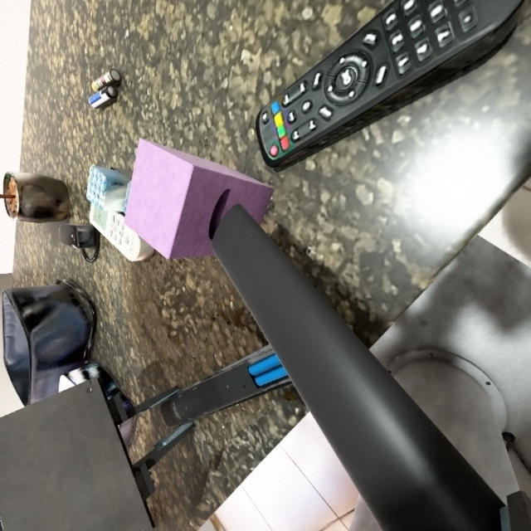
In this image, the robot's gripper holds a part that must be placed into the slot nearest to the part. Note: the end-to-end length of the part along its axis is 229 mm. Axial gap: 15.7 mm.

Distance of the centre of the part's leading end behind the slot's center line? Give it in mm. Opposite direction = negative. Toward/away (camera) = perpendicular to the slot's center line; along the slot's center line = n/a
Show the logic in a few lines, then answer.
Leading end at [222, 228], slot at [216, 215]
Gap along the axis ≈ 15.7 mm
Pushed straight in, it lands at [206, 218]
Its miss has a component of 7.2 px toward the viewer
Scale that way ≈ 1.01 px/mm
Offset = 7.2 / 1.01 = 7.1 mm
So: -7.1

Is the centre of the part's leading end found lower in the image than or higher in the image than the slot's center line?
Lower

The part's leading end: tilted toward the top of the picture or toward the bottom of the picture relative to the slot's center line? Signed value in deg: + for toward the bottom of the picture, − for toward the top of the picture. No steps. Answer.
-15

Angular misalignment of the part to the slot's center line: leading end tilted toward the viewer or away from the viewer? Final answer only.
Away

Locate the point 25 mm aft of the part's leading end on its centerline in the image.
[238, 251]

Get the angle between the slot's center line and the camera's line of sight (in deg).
49

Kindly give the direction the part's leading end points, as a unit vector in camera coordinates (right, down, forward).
[-0.48, -0.64, 0.60]

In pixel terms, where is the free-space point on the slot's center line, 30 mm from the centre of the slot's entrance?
[247, 234]

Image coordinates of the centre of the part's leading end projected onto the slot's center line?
[232, 225]
